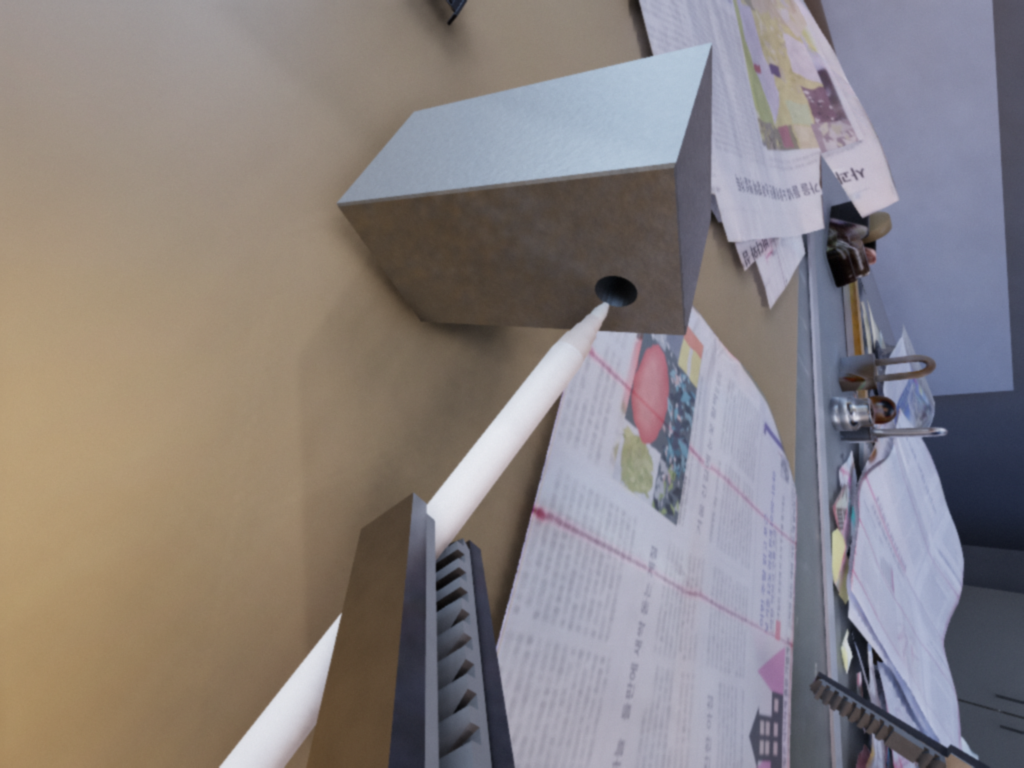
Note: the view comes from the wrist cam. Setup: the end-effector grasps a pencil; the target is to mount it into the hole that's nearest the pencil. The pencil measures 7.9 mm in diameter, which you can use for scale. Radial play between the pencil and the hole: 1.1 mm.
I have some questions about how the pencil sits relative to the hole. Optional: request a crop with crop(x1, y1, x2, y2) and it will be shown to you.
crop(510, 220, 690, 400)
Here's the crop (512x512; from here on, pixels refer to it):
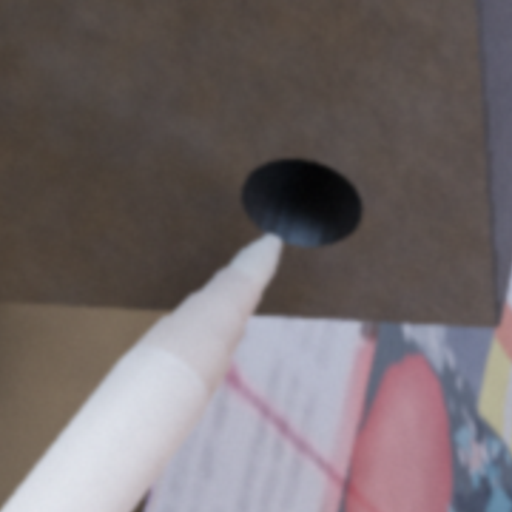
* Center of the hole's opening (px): (300, 204)
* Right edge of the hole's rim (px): (360, 221)
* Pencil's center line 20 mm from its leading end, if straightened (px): (212, 426)

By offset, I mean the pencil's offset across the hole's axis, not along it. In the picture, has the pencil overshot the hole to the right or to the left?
It has overshot to the left.

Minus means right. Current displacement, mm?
1 mm
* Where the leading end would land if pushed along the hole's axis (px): (281, 222)
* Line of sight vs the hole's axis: 47.0°
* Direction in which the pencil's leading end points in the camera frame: [0.58, -0.73, 0.36]
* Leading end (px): (275, 238)
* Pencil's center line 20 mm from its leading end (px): (147, 405)

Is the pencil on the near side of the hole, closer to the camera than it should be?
No

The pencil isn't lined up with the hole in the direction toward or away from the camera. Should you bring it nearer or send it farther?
Nearer

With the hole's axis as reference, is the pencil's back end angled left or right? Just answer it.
Left

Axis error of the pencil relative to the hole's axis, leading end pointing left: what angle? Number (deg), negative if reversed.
-15.4
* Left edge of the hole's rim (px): (242, 187)

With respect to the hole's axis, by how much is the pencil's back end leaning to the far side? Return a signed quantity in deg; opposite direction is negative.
+3.6

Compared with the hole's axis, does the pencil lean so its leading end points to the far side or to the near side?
Near side
